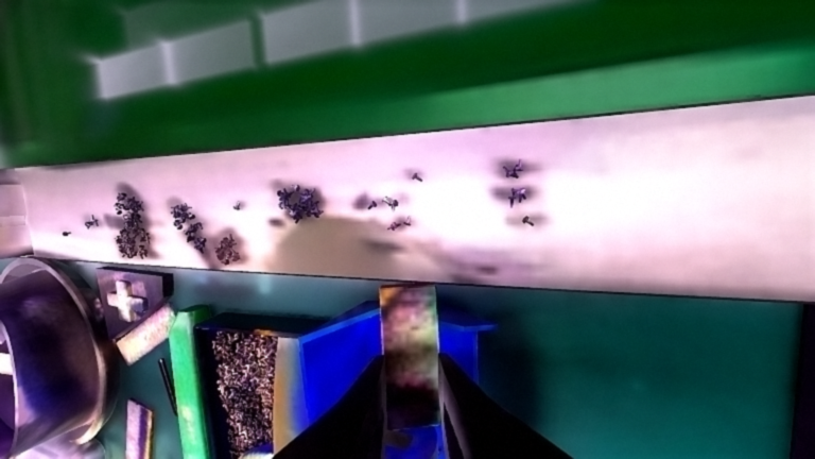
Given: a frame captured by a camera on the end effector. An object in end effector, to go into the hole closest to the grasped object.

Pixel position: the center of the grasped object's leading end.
(413, 423)

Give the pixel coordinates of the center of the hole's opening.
(384, 436)

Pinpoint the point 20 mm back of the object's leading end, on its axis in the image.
(410, 365)

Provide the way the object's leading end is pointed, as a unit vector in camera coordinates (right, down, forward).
[0.04, 1.00, 0.04]

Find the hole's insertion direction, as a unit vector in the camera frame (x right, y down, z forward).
[0.02, 0.99, 0.12]

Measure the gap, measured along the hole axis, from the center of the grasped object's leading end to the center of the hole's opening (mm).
8.3

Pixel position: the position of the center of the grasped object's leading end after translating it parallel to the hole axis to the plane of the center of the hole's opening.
(413, 445)

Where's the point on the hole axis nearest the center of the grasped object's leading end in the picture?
(383, 414)

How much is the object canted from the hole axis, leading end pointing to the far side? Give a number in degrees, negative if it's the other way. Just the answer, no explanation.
-4.7

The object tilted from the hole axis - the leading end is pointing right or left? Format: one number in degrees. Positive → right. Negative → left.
1.3

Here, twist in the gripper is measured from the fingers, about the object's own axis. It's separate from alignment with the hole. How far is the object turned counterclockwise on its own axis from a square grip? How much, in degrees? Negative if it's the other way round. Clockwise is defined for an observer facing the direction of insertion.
6.0

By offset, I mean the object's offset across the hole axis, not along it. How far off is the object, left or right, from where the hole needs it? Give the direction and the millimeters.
10.1 mm right

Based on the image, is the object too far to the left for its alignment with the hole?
No

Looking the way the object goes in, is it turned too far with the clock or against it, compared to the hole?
Against it

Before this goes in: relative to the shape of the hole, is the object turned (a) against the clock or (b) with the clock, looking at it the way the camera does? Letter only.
a

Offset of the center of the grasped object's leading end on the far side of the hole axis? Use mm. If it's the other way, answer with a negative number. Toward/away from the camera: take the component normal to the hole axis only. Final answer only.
-5.0
